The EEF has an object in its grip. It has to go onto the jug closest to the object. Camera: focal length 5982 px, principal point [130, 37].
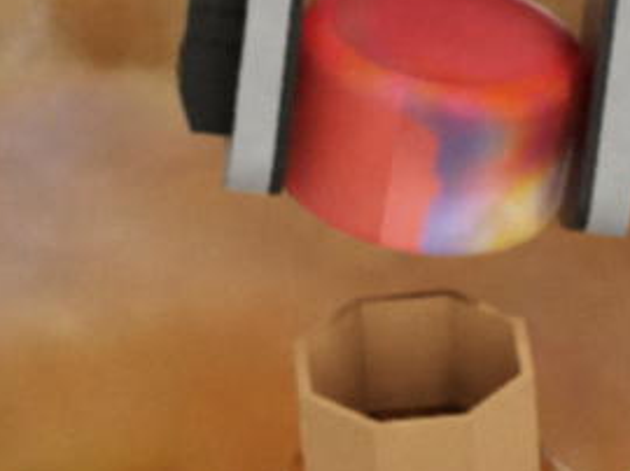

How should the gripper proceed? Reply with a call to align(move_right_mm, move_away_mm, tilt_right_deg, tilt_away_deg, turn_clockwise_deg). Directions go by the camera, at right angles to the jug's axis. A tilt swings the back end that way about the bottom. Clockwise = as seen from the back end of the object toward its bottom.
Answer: align(-1.9, -23.9, -11, -4, 0)
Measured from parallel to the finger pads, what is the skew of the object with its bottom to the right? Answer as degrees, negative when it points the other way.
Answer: 0
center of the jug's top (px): [412, 357]
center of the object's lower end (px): [417, 187]
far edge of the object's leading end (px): [410, 118]
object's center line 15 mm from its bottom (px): [434, 80]
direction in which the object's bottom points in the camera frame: [-0.12, 0.88, 0.46]
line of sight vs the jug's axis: 55°
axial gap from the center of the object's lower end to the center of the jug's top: 0.0088 m
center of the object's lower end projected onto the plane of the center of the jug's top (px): [420, 246]
